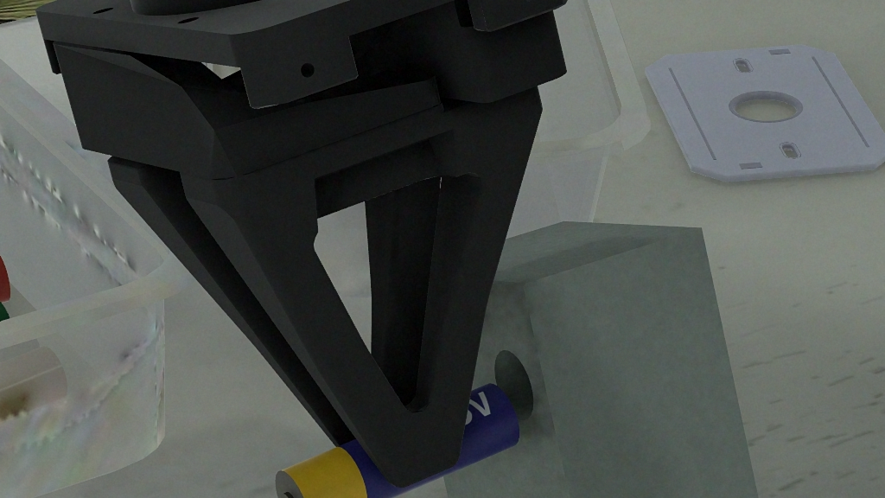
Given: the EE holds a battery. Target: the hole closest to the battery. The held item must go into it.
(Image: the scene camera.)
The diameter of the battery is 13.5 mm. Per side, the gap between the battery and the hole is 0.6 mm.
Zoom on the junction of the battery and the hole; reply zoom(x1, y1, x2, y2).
zoom(290, 178, 610, 498)
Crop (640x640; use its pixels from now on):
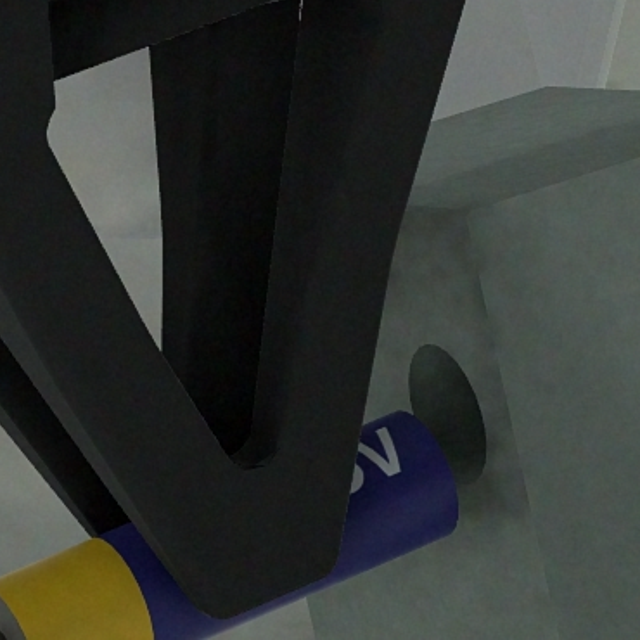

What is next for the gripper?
Tilt the battery's back end 4° toward the top of the picture, pivoting on its leading end. Move the battery 4.7 mm toward the top of the picture and 1.1 mm nearer to the camera. Then push it straight in.

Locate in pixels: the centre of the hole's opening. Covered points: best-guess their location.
(447, 414)

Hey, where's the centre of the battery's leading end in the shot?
(423, 472)

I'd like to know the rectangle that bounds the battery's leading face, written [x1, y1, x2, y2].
[386, 409, 461, 536]

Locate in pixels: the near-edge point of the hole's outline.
(478, 403)

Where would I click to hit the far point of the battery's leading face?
(396, 481)

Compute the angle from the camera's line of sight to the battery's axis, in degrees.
65°

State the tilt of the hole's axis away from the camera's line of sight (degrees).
63°

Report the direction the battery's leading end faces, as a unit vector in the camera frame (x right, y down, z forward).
[0.84, -0.33, 0.42]

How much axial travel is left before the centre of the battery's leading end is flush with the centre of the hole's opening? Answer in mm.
4.1 mm

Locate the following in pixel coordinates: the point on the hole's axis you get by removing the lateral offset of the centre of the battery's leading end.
(412, 426)

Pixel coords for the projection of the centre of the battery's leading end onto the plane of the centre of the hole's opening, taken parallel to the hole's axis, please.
(457, 461)
